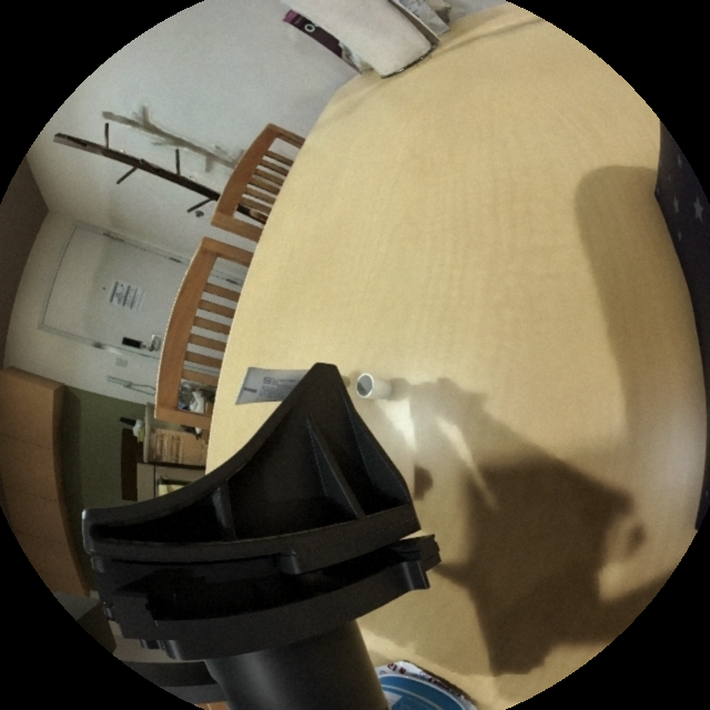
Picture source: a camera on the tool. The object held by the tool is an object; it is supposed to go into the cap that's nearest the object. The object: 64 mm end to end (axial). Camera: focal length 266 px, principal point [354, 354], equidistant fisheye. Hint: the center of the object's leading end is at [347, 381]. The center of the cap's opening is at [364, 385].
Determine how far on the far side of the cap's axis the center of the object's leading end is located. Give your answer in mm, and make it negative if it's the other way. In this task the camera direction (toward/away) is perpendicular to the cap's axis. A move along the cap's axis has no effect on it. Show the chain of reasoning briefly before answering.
Leading end at [347, 381], cap at [364, 385]
Gap along the axis ≈ 14.4 mm
Pushed straight in, it lands at [363, 385]
Its miss has a component of 0.4 px away from the camera
Scale that way ≈ 1.19 px/mm
Offset = 0.4 / 1.19 = 0.3 mm
So: 0.3
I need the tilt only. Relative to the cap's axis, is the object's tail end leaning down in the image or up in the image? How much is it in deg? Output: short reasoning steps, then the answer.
Leading end at [347, 381]
50 mm back along its center line: [268, 386]
If it were straight, that would be at [269, 363]
The difference has a component of 22.7 px down in the image
At about 2.18 px/mm, that's 22.7 / 2.18 = 10.4 mm
Its tail end leans asin(10.4 / 50) = 12° that way, so its leading end points up in the image
So: down, 12 degrees
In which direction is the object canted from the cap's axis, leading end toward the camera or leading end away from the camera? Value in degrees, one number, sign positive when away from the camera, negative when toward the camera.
3
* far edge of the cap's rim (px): [357, 383]
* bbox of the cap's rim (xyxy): [356, 375, 372, 395]
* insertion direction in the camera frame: [0.70, 0.23, 0.68]
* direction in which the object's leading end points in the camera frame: [0.69, 0.02, 0.72]
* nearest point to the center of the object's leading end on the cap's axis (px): [347, 381]
